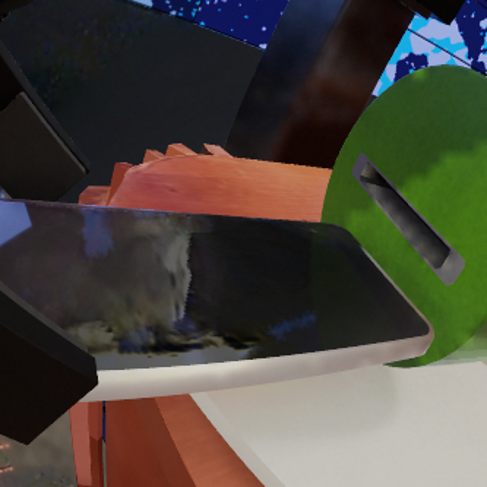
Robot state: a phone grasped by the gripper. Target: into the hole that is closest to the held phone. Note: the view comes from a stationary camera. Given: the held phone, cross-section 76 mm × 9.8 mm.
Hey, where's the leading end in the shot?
(383, 282)
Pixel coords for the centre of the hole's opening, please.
(398, 209)
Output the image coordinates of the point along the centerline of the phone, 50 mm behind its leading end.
(272, 285)
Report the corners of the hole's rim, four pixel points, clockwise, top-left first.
(367, 160), (451, 250), (438, 272), (358, 178)
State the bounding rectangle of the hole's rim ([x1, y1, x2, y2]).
[358, 160, 451, 272]
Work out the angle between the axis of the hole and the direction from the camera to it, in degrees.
51 degrees
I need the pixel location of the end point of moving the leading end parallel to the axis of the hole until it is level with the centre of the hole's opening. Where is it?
(399, 284)
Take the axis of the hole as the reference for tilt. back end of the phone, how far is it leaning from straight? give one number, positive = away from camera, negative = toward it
-3°
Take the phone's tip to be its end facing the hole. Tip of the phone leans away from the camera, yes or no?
Yes
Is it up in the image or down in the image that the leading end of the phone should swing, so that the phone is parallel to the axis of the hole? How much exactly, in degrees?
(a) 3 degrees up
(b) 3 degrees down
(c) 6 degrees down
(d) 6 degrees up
c
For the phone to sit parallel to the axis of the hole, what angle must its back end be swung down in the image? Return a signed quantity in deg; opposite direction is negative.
-6
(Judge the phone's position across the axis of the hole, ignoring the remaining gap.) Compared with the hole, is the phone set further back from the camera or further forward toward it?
Further forward
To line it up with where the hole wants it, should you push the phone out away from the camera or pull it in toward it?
Push out
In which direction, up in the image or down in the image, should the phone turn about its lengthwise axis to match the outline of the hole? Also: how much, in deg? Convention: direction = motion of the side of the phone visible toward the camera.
Down, 1 degree
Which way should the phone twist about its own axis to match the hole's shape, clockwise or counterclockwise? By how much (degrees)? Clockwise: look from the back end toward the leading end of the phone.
Clockwise, 1 degree
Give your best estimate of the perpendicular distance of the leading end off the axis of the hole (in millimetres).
33.1 mm
